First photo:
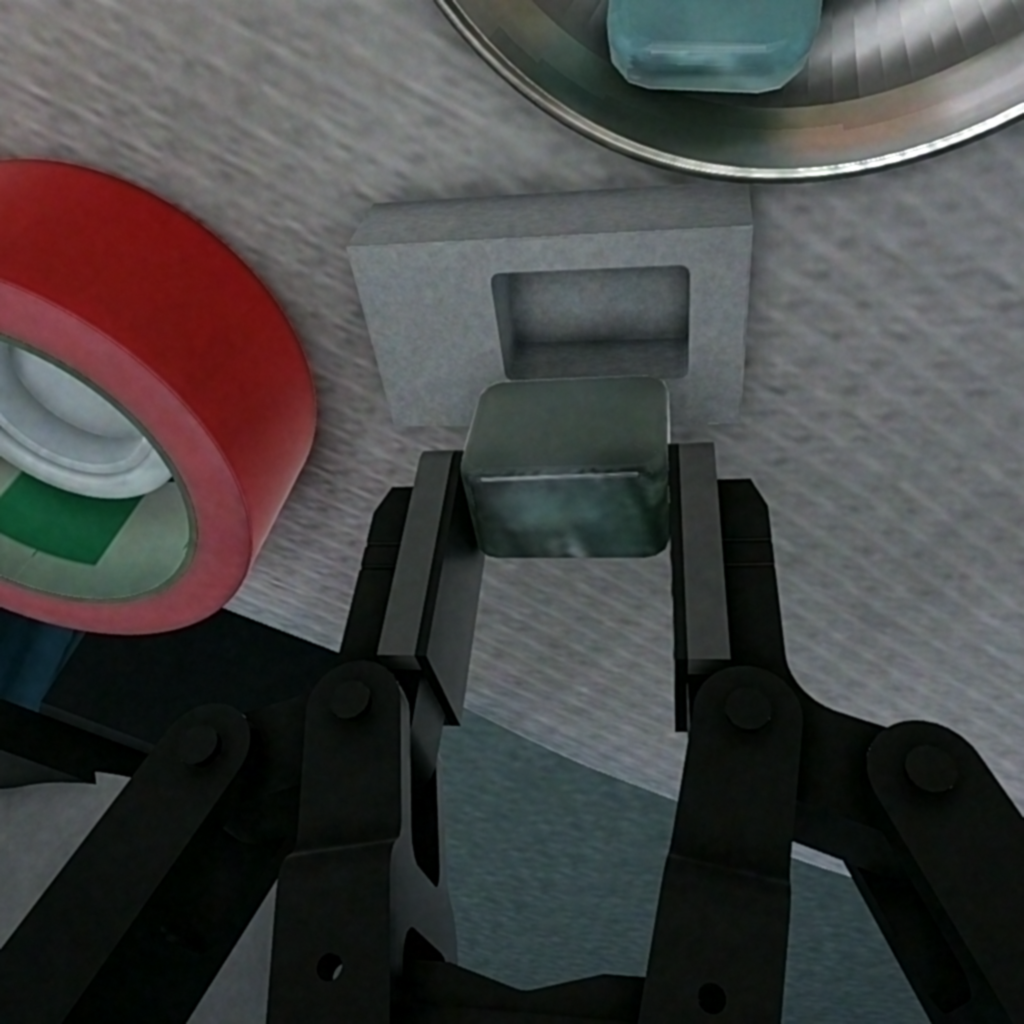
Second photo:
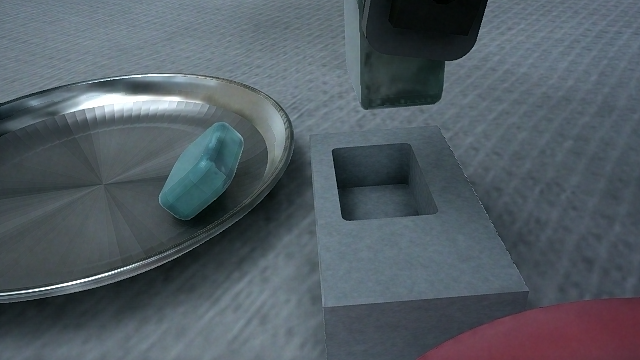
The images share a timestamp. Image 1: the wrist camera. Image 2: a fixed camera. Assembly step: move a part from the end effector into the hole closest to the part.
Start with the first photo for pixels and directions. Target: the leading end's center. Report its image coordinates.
(578, 419)
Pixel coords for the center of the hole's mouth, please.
(591, 327)
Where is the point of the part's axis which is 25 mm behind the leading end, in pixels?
(564, 518)
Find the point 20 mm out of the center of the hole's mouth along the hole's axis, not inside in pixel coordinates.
(581, 386)
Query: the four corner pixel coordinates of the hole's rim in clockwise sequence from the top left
(489, 273), (690, 264), (688, 378), (505, 381)
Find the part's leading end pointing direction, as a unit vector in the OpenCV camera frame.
[0.14, -0.67, 0.73]
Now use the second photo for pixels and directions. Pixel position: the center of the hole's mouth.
(379, 177)
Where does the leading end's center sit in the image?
(389, 87)
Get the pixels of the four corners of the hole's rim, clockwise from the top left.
(331, 148), (409, 142), (440, 214), (342, 221)
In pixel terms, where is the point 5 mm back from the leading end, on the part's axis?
(390, 67)
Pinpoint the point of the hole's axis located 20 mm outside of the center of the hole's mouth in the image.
(380, 111)
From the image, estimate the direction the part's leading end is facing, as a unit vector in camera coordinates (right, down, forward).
[0.06, 0.84, 0.53]
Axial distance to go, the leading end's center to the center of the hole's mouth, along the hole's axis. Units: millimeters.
27 mm
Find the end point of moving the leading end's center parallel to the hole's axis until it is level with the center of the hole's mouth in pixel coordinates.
(387, 177)
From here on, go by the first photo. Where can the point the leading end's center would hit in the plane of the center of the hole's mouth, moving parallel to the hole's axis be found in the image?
(591, 337)
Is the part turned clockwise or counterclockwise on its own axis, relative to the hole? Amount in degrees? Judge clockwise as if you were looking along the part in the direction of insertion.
Counterclockwise, 1°
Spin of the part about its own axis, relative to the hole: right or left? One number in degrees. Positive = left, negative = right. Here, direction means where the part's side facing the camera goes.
1
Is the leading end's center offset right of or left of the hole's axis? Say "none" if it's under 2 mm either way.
none
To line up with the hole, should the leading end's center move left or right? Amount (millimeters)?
0 mm
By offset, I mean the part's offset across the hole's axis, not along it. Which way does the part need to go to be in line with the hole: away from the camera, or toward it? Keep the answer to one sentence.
It needs to go toward the camera.
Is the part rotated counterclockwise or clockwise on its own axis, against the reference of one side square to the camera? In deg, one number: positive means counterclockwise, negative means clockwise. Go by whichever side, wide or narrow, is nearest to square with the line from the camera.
12
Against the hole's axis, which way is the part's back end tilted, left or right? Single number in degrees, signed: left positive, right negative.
-1
